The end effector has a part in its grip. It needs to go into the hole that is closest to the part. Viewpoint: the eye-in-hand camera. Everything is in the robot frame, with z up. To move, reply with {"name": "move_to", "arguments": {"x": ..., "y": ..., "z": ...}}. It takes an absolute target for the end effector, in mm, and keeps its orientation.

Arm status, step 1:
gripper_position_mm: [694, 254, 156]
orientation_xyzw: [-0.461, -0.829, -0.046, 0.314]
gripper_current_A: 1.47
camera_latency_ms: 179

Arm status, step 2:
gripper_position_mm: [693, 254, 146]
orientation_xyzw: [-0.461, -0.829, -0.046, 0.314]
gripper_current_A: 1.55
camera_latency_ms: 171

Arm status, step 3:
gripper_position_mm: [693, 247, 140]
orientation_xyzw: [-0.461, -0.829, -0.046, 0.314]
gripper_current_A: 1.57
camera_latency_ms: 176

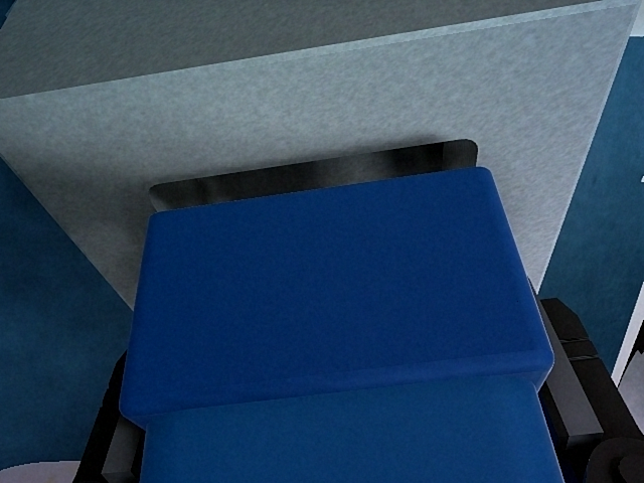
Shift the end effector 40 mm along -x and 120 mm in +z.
{"name": "move_to", "arguments": {"x": 653, "y": 247, "z": 260}}
